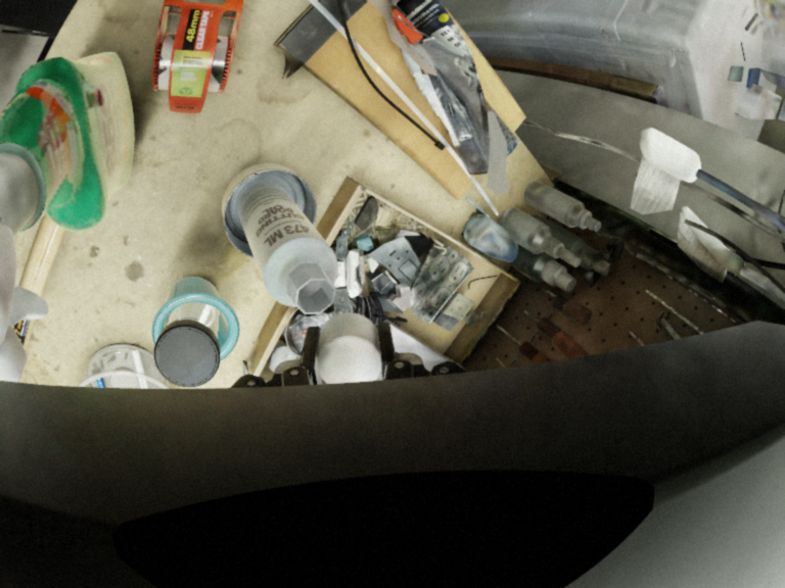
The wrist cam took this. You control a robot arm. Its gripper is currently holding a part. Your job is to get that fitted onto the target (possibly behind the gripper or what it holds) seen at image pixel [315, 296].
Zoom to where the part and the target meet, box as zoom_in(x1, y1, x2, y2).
zoom_in(260, 240, 420, 400)
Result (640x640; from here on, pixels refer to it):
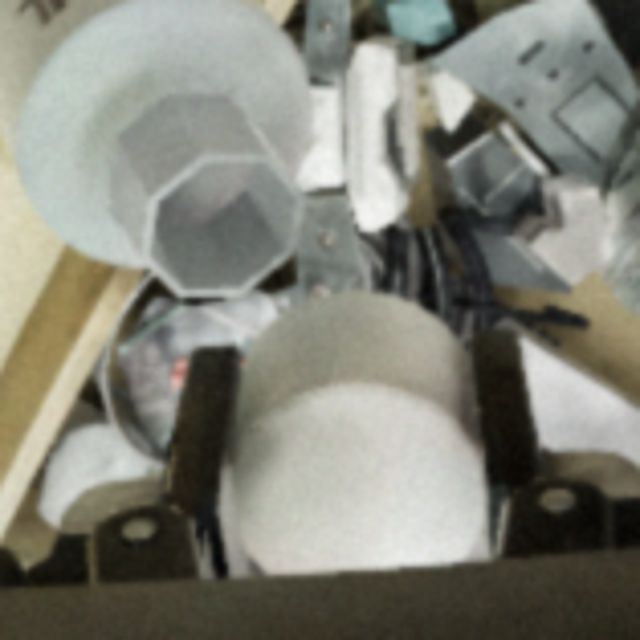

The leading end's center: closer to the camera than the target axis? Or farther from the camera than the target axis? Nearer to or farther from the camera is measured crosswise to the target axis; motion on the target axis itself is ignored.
Farther

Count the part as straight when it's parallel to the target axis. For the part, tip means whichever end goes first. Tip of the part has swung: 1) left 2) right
2

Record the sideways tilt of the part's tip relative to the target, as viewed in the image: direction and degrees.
Right, 16°

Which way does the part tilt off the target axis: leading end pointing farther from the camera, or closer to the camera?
Farther

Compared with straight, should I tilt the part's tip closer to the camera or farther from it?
Closer to the camera.
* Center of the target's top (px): (223, 227)
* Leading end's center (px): (357, 397)
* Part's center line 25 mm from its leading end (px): (357, 499)
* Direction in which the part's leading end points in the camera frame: [-0.09, -0.39, 0.91]
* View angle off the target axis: 37 deg
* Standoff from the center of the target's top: 38.9 mm
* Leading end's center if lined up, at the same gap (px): (314, 379)
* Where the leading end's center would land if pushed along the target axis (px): (262, 246)
